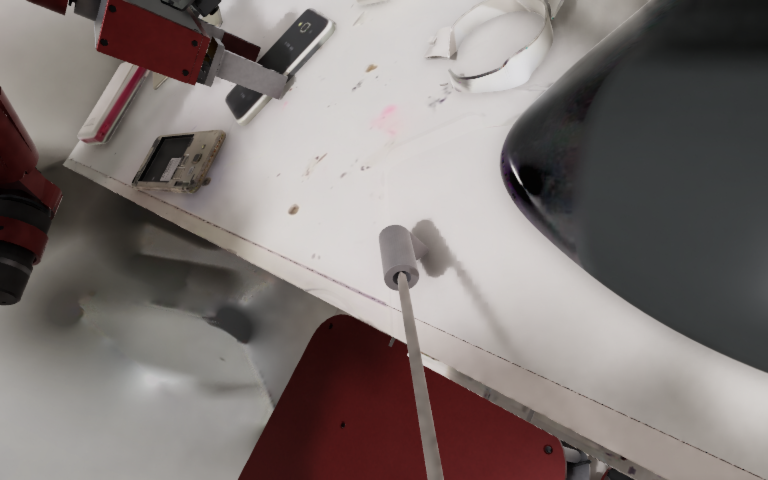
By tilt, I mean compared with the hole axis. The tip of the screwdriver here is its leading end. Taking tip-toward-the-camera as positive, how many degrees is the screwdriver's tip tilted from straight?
-2 degrees

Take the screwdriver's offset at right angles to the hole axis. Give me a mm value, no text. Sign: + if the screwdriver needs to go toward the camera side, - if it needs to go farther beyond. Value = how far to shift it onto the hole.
-9.2

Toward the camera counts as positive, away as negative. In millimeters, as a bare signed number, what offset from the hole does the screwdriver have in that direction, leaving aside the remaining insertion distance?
9.2
